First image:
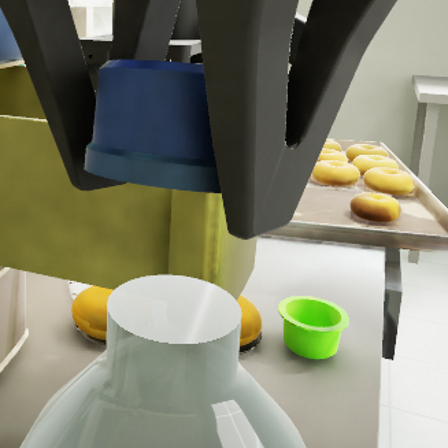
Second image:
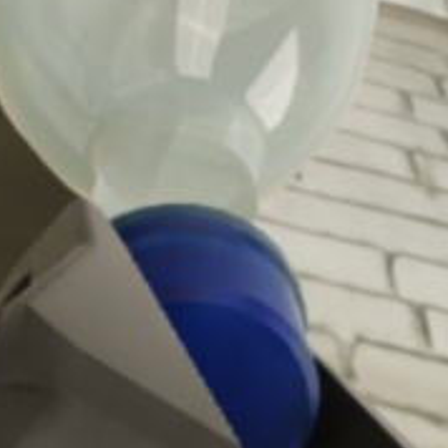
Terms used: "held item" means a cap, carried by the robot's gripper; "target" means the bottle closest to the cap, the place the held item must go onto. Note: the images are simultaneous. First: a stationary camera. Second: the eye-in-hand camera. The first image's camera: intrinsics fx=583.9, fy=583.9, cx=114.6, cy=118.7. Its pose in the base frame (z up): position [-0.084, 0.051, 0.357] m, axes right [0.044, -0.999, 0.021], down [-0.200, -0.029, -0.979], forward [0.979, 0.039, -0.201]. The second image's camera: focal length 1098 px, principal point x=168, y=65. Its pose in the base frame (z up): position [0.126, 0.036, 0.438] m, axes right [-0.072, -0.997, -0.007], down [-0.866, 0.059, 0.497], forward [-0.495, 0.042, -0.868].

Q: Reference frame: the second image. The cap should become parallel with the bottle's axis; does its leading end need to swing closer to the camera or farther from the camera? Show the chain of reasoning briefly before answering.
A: If it were straight, the cap would be seen about 43° from end-on
It's seen about 33° from end-on
Its tail end leans 43 - 33 = 10° closer to the camera, so its leading end points farther from the camera
Answer: closer
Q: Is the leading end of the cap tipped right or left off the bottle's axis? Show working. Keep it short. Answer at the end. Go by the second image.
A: Leading end at x=174, y=319
10 mm back along its center line: x=178, y=362
If it were straight, that would be at x=174, y=373
The difference has a component of 4.3 px right
At about 7.77 px/mm, that's 4.3 / 7.77 = 0.6 mm
Its tail end leans asin(0.6 / 10) = 3° that way, so its leading end points left
Answer: left
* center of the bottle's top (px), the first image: x=173, y=305
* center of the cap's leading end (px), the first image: x=178, y=176
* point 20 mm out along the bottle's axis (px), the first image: x=177, y=208
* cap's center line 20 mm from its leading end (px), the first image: x=189, y=69
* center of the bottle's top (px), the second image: x=175, y=201
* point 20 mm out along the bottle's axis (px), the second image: x=175, y=286
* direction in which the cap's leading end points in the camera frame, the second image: [-0.05, -0.33, 0.94]
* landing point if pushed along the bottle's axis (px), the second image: x=175, y=202
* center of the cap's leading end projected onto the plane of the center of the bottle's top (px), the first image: x=173, y=306
